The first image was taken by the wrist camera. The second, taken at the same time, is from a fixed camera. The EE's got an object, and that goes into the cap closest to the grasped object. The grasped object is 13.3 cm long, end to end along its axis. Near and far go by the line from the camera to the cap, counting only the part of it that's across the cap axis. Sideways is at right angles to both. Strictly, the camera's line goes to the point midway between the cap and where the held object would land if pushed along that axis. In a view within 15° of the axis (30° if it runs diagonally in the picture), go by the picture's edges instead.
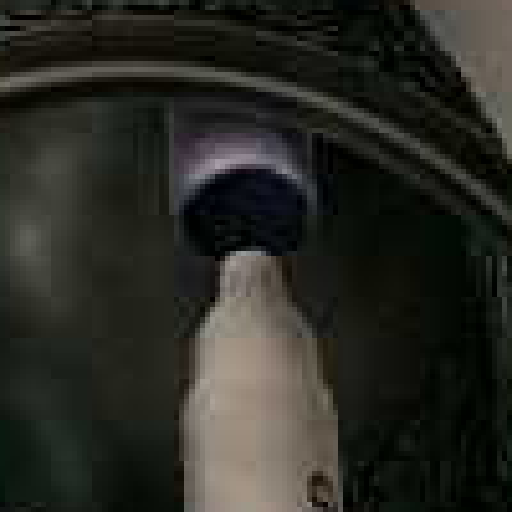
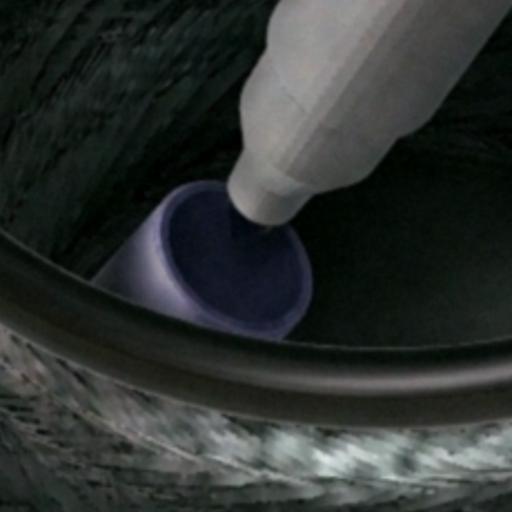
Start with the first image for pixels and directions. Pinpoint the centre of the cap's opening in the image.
[245, 220]
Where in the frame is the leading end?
[247, 234]
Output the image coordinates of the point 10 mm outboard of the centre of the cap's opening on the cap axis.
[251, 297]
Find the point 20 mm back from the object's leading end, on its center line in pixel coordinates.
[255, 371]
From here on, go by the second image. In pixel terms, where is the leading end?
[237, 230]
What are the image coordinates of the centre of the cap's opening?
[235, 256]
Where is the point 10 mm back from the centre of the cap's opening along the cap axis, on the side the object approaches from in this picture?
[294, 196]
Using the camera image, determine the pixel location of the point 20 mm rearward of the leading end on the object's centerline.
[325, 102]
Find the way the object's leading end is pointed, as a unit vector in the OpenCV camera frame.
[-0.35, 0.50, 0.79]
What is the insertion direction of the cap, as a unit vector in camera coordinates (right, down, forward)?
[-0.49, 0.50, 0.72]
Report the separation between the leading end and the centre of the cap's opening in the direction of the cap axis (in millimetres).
3.5
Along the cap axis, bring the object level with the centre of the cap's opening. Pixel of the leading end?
[217, 251]
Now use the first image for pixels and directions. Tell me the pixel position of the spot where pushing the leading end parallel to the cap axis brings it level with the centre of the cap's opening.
[245, 207]
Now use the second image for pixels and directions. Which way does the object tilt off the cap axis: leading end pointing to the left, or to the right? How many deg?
5.9° right
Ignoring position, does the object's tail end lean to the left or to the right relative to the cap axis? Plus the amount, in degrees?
5.9° left
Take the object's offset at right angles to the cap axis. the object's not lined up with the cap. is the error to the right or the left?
to the left
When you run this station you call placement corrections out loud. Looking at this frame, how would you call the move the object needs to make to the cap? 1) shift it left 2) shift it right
2
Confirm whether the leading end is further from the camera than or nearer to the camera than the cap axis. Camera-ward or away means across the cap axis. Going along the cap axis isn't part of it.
nearer
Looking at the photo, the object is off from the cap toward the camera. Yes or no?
Yes
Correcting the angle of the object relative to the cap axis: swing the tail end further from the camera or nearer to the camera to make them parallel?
further
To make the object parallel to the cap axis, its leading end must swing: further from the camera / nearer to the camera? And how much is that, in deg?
6.5° nearer
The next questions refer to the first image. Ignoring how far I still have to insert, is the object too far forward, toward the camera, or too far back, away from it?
It's too far forward.
